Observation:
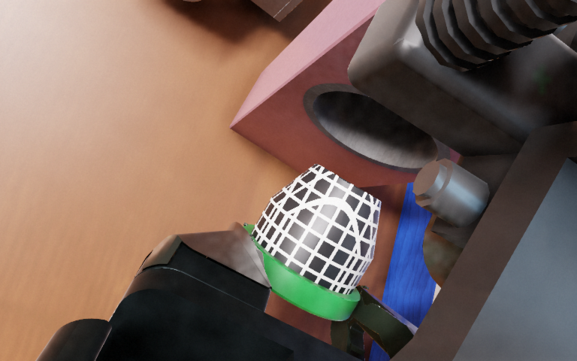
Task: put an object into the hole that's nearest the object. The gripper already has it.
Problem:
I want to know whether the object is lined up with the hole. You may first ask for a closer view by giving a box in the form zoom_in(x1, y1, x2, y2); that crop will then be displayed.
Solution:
zoom_in(190, 40, 510, 360)
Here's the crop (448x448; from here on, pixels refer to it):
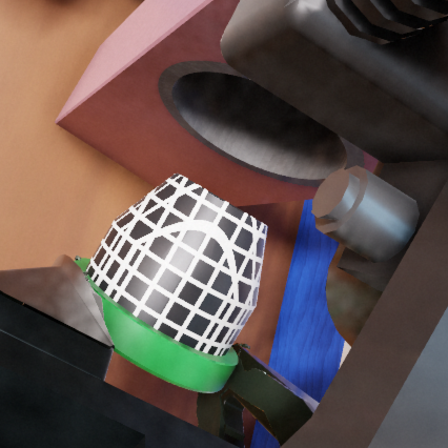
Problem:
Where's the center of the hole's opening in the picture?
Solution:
(255, 129)
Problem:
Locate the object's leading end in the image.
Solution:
(221, 198)
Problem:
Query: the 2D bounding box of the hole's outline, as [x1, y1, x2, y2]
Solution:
[172, 71, 347, 179]
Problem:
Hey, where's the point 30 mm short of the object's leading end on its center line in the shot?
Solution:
(156, 307)
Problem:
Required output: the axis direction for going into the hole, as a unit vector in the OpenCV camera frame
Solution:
[0.46, -0.86, 0.23]
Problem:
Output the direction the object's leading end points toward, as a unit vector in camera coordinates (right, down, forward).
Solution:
[0.51, -0.86, -0.06]
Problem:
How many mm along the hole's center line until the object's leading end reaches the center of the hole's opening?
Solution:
18.2 mm
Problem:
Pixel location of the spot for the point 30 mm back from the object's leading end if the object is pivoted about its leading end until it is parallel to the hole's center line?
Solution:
(163, 314)
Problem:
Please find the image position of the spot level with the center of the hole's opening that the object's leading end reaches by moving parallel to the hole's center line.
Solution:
(254, 134)
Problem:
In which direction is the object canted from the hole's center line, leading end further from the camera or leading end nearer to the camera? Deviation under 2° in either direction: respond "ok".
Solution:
Nearer
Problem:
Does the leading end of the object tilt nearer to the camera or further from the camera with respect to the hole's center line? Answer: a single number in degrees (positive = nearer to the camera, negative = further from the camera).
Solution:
+16.6
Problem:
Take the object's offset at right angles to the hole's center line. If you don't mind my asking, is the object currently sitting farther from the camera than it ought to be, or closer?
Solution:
farther
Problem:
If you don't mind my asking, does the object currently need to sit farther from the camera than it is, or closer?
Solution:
closer
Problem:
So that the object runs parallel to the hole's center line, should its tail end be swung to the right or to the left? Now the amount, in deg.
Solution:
Right, 4.2°
